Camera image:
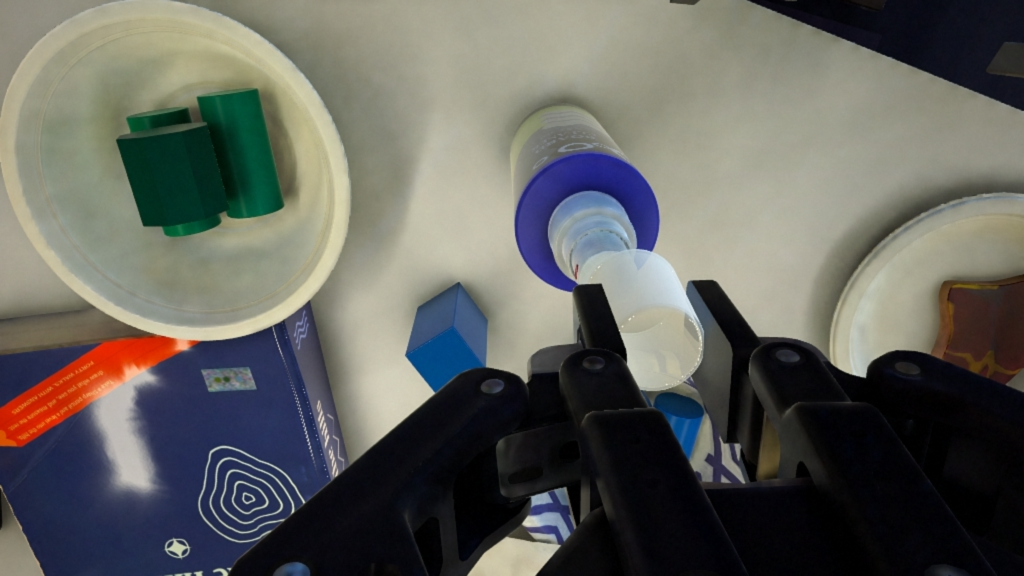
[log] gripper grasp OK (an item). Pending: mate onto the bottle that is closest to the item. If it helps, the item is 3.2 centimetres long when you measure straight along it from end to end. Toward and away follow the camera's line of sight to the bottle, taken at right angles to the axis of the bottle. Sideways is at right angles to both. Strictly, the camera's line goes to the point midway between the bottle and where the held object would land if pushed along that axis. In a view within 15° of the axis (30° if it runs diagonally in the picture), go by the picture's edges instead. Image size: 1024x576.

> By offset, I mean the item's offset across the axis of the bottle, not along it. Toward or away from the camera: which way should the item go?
Away from the camera

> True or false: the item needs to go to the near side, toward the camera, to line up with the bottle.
False

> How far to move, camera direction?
1 mm away from the camera.

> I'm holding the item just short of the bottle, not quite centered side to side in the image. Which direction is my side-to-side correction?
Leftward.
